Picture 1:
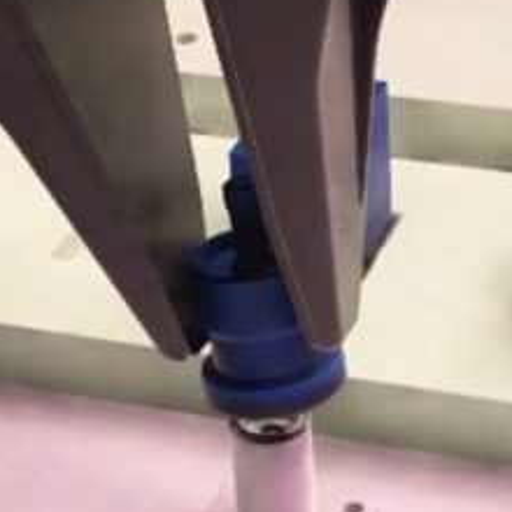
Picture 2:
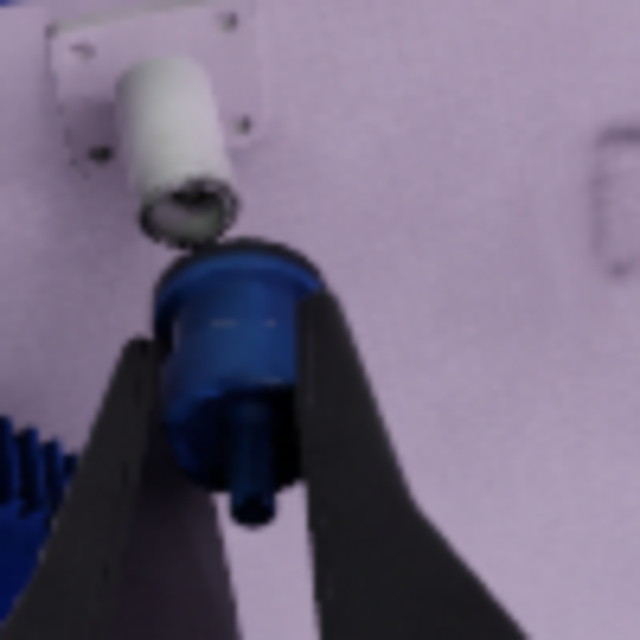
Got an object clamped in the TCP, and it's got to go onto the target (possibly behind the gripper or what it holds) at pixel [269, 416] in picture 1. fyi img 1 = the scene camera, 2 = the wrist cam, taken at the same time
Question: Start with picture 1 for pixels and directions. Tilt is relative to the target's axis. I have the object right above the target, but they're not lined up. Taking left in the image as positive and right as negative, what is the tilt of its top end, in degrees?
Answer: 5°
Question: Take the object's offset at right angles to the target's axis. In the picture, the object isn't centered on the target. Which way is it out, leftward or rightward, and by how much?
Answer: Rightward, 0.8 mm
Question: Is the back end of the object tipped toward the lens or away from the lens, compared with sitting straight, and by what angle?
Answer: Away from the lens, 8°
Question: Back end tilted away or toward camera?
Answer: away
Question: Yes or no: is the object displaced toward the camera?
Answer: Yes
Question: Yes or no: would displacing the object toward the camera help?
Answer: No
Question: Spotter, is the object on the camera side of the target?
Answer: Yes
